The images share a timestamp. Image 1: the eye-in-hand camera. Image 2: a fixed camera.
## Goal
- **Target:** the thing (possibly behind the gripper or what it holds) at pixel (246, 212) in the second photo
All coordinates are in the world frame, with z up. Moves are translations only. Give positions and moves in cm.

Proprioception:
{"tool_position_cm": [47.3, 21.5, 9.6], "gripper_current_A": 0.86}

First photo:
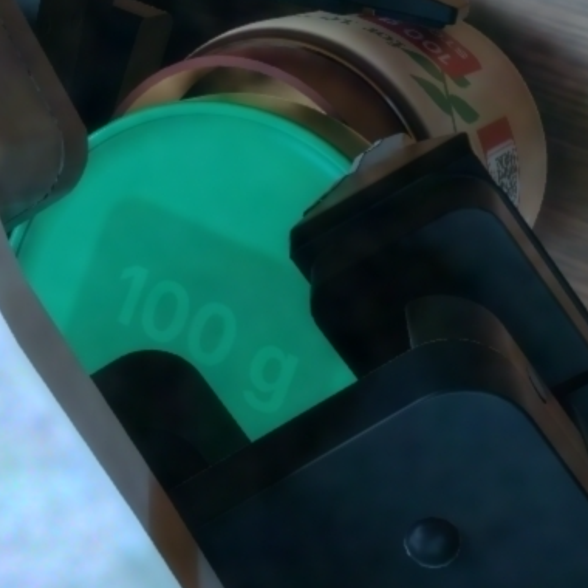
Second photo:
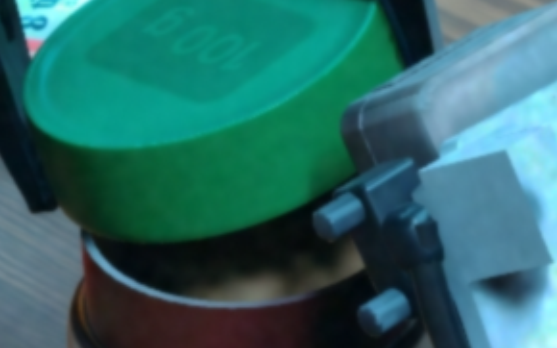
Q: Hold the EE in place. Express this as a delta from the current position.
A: [0.0, 0.0, 0.0]

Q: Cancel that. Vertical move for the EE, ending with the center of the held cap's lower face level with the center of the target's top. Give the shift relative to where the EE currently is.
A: [0.0, 0.0, -1.0]

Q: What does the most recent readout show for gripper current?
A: 0.86 A
